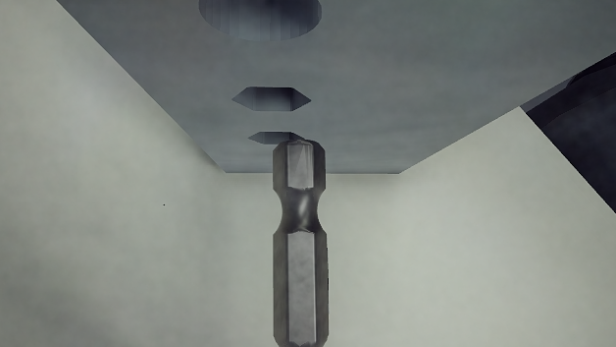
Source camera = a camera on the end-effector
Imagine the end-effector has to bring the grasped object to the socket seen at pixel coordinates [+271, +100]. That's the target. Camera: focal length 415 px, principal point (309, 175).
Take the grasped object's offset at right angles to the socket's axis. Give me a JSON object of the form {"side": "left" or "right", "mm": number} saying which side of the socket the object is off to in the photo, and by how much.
{"side": "right", "mm": 4}
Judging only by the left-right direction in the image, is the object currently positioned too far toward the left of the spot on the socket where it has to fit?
No
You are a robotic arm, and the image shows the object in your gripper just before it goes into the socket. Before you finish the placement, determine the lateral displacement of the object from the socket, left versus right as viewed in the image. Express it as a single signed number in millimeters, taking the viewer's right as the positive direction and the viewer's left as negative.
+4 mm
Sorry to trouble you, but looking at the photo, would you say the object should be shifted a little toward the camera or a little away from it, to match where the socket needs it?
away
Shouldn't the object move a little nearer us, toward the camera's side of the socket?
No
